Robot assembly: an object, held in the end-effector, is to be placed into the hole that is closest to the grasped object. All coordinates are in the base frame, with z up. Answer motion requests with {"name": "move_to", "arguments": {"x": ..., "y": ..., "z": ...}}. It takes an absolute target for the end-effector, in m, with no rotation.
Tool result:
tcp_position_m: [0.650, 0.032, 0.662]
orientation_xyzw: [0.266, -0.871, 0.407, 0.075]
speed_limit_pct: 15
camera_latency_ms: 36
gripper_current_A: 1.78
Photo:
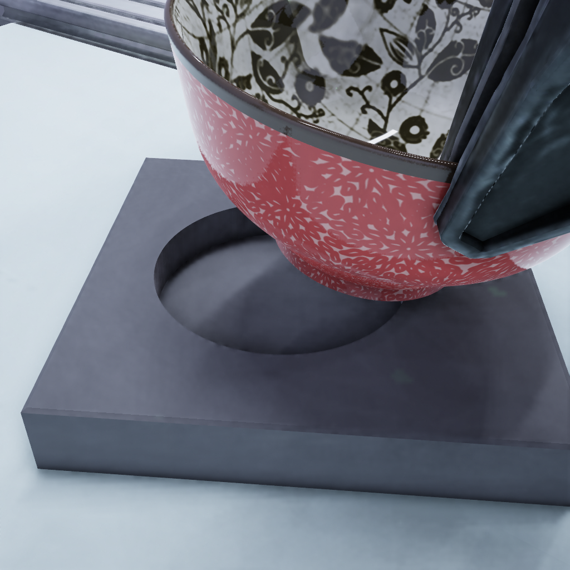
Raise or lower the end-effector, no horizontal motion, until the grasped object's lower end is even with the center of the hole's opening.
{"name": "move_to", "arguments": {"x": 0.650, "y": 0.032, "z": 0.651}}

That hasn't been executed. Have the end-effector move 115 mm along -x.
{"name": "move_to", "arguments": {"x": 0.535, "y": 0.032, "z": 0.662}}
